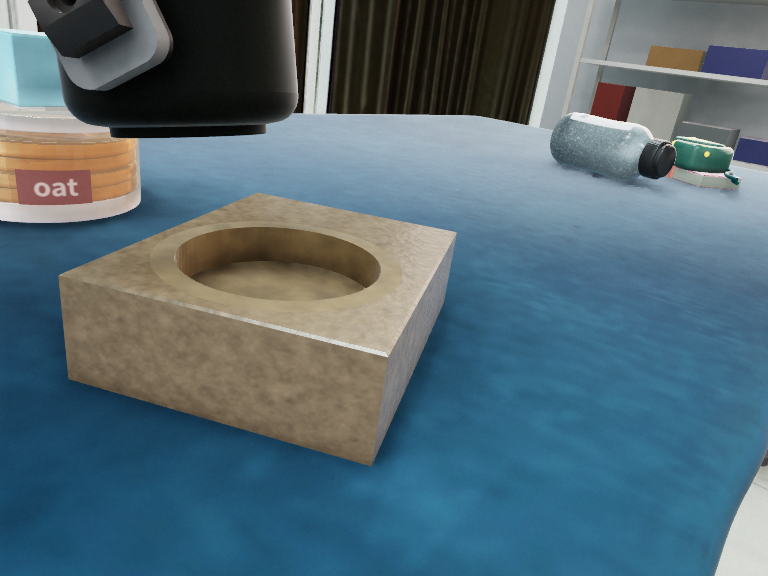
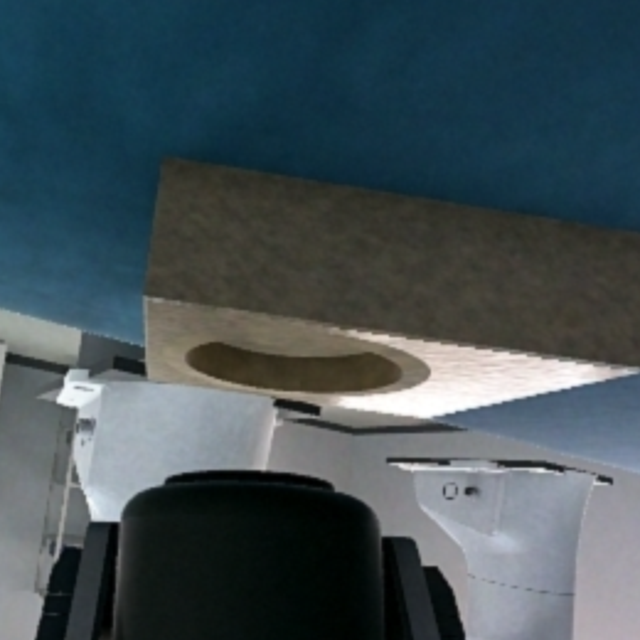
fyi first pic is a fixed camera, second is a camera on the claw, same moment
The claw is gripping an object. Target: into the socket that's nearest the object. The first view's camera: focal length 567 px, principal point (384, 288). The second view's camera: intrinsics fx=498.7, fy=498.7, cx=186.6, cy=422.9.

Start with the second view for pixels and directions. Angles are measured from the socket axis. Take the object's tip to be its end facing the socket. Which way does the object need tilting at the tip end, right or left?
Right
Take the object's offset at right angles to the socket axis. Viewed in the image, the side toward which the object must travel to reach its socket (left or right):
Right
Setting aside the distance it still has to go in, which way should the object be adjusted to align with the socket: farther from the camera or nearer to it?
Farther
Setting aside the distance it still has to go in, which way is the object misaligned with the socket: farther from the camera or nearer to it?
Nearer
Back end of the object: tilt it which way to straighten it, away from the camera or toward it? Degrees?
Away from the camera, 8.6°
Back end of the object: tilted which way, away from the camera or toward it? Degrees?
Toward the camera, 8.6°
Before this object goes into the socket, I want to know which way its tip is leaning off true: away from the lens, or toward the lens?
Away from the lens
